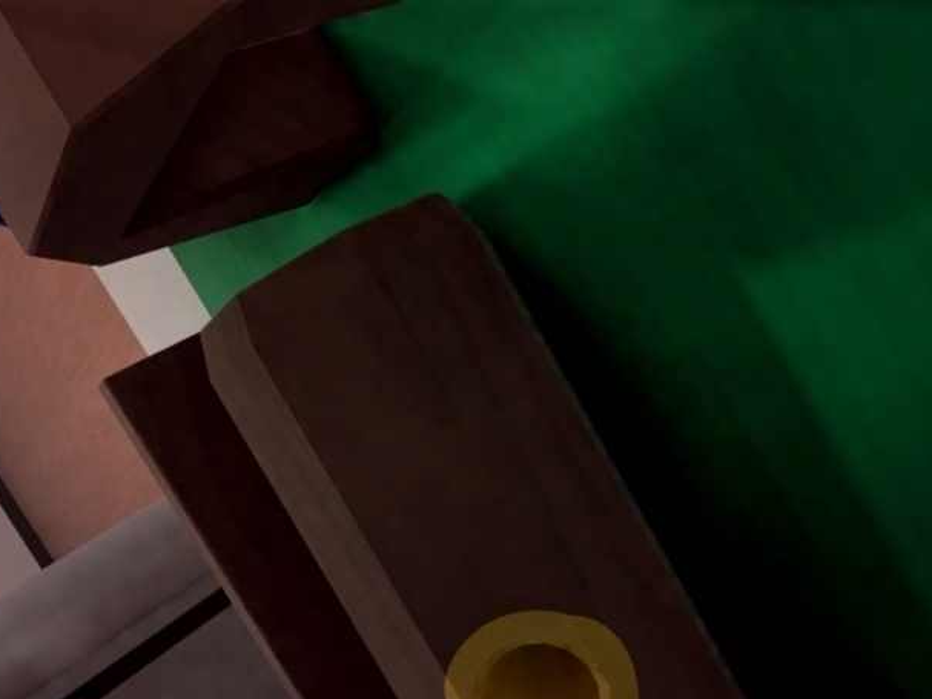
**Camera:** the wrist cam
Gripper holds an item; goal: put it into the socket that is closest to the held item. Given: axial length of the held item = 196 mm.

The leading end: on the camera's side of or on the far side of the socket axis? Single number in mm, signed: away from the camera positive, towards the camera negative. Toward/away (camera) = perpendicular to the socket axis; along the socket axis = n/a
9
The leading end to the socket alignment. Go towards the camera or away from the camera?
towards
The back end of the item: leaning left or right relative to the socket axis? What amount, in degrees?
1° left
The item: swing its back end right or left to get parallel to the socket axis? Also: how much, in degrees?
1° right
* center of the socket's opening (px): (324,101)
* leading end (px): (328,260)
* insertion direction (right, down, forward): [-0.50, -0.86, -0.08]
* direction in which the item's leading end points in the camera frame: [-0.49, -0.87, -0.06]
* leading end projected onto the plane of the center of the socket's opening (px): (272,165)
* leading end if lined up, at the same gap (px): (387,210)
